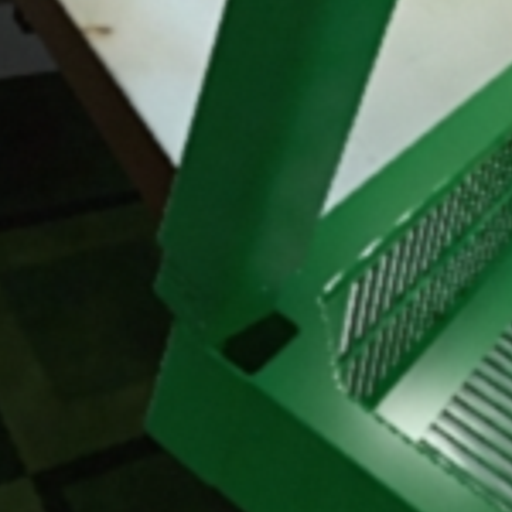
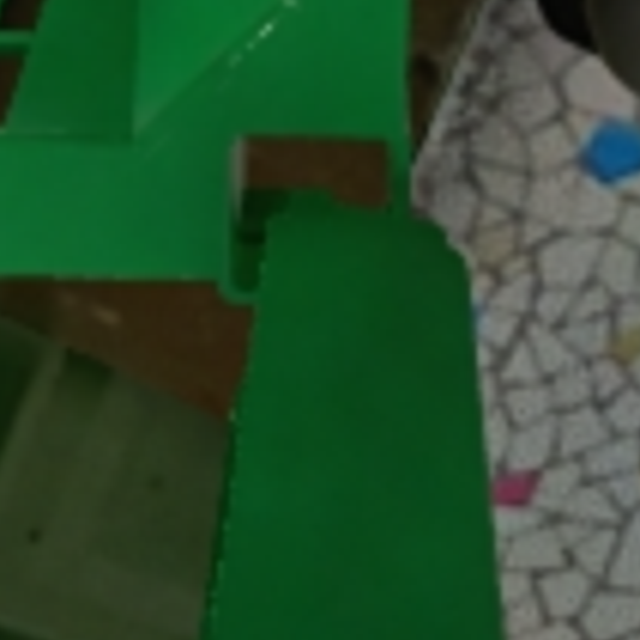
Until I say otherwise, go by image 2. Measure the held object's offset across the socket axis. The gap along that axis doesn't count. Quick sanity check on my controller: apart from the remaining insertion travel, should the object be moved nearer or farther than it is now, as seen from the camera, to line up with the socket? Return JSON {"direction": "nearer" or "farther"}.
{"direction": "nearer"}
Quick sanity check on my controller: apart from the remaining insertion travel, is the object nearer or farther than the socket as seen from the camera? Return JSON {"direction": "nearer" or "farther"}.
{"direction": "farther"}
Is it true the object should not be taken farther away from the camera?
Yes
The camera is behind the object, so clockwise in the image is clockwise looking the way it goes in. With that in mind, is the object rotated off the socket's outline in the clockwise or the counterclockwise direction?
It's rotated off in the clockwise direction.
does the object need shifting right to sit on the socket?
no
